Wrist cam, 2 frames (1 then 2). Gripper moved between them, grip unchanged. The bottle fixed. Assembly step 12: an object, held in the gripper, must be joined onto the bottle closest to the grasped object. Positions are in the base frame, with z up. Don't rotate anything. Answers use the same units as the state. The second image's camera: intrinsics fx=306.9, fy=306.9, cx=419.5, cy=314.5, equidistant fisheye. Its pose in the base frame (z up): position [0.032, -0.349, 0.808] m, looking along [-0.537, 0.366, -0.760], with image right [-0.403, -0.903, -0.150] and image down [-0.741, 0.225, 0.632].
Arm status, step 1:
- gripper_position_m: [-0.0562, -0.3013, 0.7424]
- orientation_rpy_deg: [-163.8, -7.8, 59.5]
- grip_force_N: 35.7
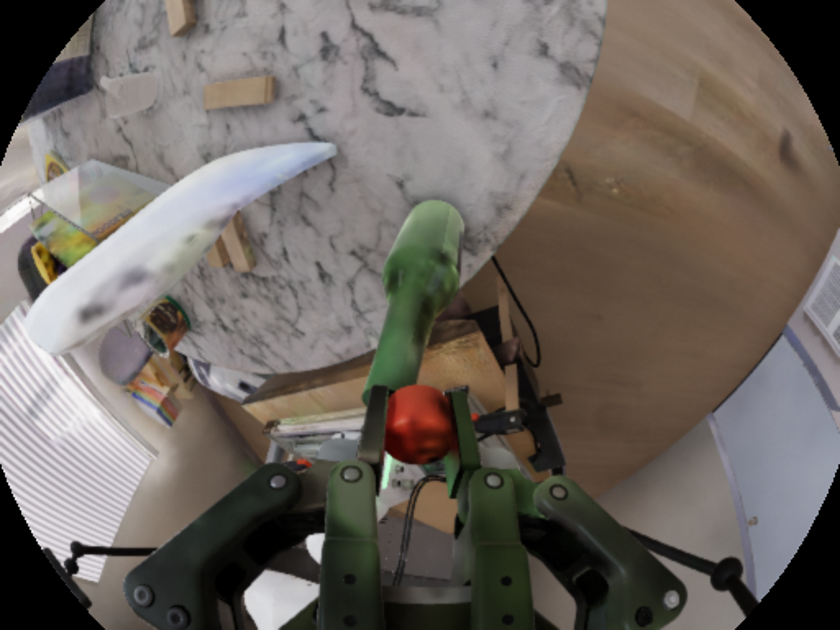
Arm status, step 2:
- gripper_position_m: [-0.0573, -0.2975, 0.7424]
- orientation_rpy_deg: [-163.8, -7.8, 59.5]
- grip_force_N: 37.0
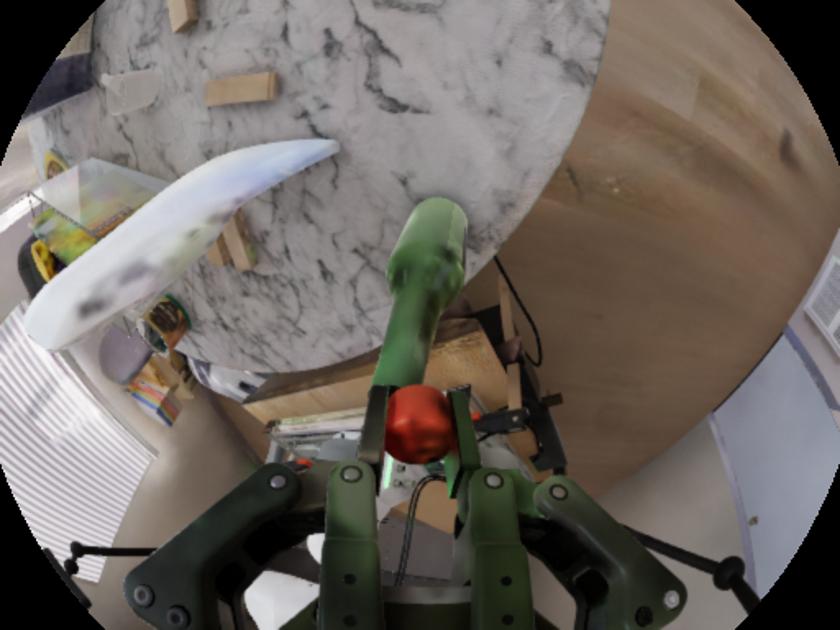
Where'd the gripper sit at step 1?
[-0.0562, -0.3013, 0.7424]
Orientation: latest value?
[-163.8, -7.8, 59.5]
